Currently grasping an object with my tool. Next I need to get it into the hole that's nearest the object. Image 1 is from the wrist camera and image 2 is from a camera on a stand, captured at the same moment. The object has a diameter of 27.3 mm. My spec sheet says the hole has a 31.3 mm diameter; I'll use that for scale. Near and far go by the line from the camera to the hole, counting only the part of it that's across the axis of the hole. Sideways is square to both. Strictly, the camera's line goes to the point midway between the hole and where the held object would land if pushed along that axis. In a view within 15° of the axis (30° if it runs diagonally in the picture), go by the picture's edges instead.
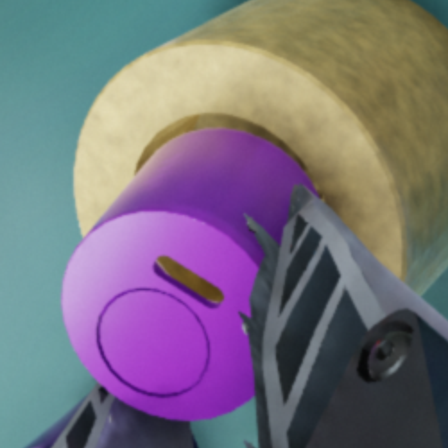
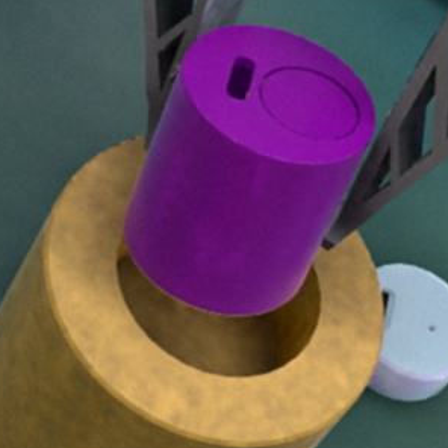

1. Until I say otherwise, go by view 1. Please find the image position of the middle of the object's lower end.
(227, 221)

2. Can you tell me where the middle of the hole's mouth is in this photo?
(227, 219)

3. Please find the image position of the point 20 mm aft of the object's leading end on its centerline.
(189, 282)

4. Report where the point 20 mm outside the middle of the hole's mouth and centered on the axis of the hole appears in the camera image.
(159, 271)

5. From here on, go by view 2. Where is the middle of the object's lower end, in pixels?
(214, 244)

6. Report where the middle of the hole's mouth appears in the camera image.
(220, 280)

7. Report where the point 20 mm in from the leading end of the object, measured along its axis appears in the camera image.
(257, 145)

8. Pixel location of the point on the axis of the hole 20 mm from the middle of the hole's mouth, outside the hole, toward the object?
(270, 208)

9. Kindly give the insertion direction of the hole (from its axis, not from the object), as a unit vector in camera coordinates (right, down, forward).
[-0.40, 0.55, 0.74]

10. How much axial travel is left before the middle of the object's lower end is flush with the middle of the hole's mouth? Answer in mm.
5 mm

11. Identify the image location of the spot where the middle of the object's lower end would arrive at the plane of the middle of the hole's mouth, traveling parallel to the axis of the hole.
(202, 263)

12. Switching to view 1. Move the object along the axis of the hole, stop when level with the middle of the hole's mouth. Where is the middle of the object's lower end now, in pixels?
(245, 207)

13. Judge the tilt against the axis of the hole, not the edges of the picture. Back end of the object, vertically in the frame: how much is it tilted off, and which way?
9°, down

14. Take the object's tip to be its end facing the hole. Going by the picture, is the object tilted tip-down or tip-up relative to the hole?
tip-up

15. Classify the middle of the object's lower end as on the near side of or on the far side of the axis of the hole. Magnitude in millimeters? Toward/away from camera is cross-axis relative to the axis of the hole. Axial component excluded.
4 mm to the near side

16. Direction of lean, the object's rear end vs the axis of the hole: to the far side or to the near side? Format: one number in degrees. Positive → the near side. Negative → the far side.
+9

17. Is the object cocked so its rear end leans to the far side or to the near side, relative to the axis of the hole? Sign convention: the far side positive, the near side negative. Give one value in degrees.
-9
